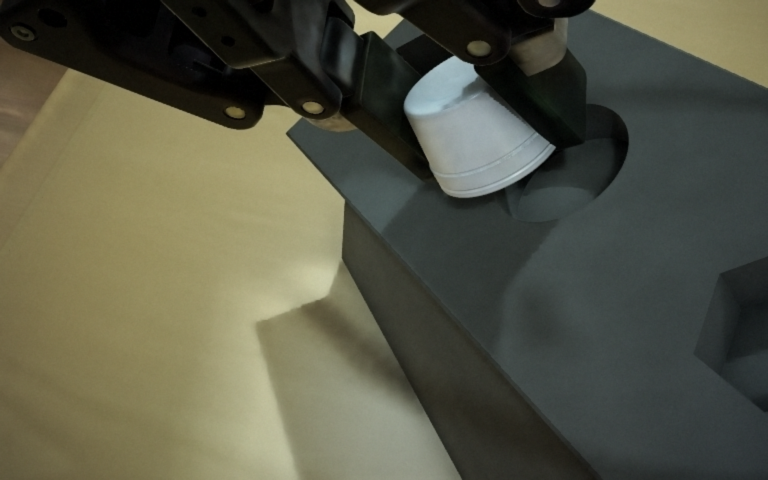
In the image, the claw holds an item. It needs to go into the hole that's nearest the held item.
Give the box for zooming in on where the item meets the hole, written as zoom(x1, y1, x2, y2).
zoom(300, 0, 680, 380)
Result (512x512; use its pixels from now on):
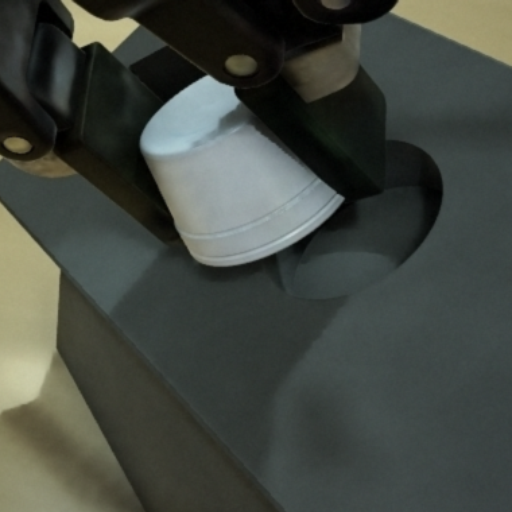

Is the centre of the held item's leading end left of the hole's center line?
yes

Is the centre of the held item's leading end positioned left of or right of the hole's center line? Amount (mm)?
10 mm left

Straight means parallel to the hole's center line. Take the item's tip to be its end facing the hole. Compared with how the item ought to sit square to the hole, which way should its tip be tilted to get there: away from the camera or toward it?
Away from the camera

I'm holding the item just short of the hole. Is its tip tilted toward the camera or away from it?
Toward the camera.

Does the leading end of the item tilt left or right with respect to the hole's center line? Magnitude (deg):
7° left

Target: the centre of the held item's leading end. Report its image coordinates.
[270, 209]

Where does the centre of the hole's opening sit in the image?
[347, 217]

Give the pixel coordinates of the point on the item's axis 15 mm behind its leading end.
[233, 142]

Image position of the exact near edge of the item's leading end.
[296, 243]

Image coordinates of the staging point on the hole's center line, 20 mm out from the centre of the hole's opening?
[297, 146]

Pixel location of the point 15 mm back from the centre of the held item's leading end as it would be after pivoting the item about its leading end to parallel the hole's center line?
[229, 156]

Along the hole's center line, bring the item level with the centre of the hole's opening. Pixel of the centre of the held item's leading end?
[295, 241]
